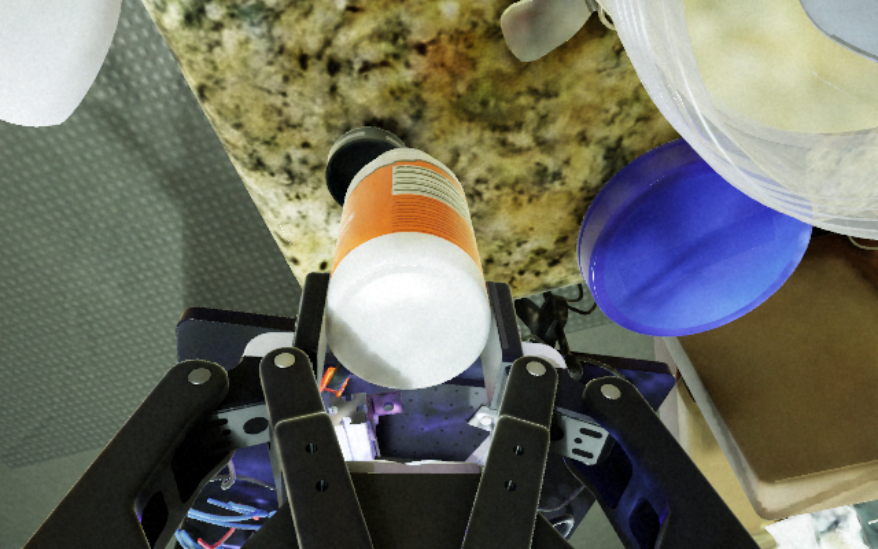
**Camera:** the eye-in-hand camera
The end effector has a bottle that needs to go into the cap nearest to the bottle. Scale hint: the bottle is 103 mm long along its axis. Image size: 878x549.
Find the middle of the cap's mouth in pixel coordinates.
[369, 179]
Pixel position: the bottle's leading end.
[405, 187]
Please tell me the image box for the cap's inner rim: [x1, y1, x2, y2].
[327, 141, 410, 214]
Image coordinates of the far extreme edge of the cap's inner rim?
[370, 214]
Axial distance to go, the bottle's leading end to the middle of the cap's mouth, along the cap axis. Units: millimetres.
8 mm
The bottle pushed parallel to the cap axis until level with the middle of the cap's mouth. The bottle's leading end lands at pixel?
[404, 178]
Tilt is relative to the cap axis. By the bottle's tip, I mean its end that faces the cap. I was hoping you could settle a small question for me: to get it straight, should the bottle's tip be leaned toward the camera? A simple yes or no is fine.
Yes
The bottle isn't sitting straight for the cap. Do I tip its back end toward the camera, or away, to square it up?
Away
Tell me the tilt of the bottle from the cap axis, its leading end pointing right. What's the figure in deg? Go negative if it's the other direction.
1
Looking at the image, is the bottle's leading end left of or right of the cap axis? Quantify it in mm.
16 mm right
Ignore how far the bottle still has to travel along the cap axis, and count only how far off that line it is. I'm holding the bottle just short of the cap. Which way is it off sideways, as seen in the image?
Right.
